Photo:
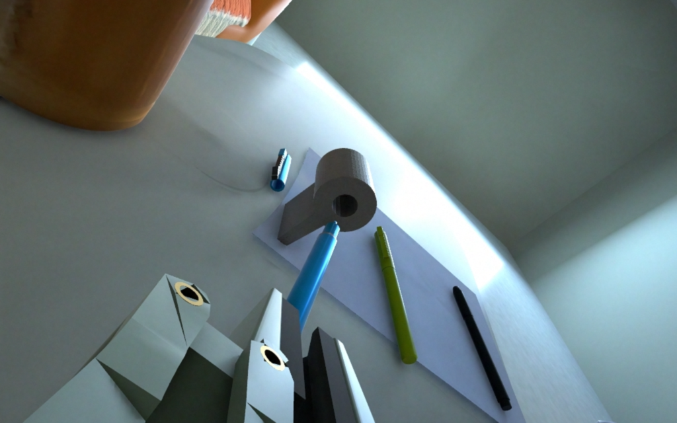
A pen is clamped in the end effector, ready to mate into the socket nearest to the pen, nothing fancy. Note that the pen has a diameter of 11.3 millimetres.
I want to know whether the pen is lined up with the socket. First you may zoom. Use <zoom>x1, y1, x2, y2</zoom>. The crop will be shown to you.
<zoom>280, 170, 390, 280</zoom>
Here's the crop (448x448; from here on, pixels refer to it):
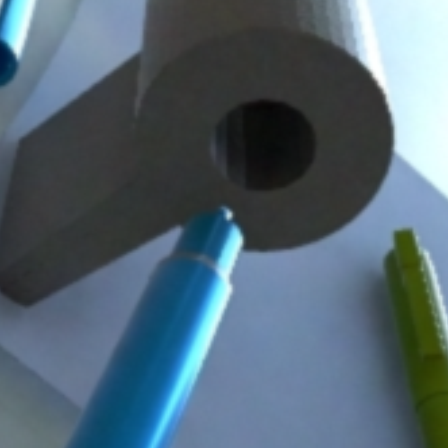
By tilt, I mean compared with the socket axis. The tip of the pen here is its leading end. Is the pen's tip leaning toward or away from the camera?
It's leaning away from the camera.
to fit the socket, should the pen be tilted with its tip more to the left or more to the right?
left
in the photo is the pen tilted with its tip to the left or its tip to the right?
right
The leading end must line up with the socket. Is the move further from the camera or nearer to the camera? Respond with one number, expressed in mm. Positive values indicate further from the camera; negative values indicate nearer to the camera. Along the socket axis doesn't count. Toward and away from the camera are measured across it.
-3.9
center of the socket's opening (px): x=263, y=146
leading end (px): x=224, y=212
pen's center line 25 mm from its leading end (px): x=187, y=294
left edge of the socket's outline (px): x=210, y=147
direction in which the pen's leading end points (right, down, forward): [0.19, -0.42, 0.89]
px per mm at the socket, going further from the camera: 5.5
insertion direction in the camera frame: [-0.01, -0.52, 0.86]
